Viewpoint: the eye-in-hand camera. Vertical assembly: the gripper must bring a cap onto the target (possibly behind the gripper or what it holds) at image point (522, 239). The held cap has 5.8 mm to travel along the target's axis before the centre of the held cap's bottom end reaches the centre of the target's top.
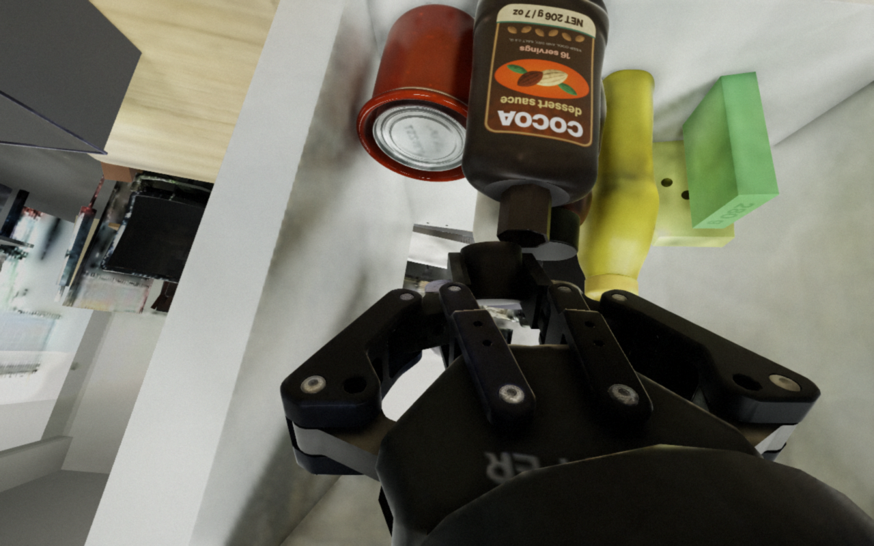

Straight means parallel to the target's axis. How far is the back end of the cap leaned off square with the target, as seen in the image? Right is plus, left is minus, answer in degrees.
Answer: 7°
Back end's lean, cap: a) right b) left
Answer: a
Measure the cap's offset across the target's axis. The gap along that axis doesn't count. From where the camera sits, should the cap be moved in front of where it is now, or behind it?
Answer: in front
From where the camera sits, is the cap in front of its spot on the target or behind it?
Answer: behind
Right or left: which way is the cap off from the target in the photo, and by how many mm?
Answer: Left, 14.9 mm
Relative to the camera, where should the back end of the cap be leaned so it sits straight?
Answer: Toward the camera
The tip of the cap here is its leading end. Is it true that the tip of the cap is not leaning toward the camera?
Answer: No
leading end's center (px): (490,249)
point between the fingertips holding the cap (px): (487,270)
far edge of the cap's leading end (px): (490,257)
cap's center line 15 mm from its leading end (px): (491,279)
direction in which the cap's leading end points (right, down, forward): [0.01, -0.98, 0.20]
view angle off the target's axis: 68°
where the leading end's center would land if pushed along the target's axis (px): (491,238)
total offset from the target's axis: 15.1 mm
